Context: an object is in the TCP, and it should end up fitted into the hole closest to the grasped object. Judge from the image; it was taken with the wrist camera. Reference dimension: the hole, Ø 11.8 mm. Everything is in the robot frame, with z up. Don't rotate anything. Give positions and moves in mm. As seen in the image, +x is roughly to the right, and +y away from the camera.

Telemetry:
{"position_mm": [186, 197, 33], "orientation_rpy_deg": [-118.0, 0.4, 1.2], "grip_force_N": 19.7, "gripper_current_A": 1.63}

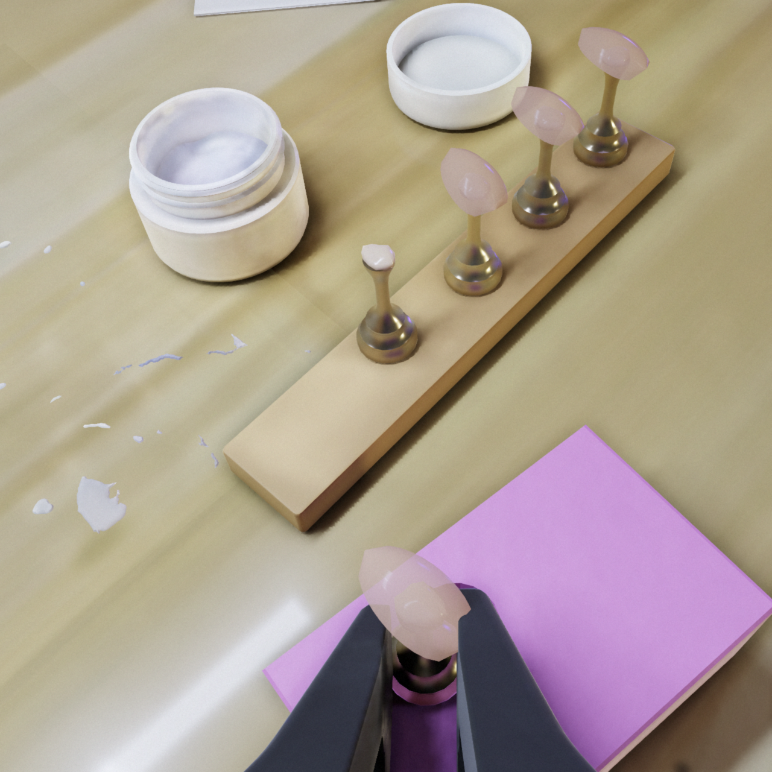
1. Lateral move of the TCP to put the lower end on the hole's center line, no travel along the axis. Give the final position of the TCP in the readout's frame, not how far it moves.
[190, 202, 33]
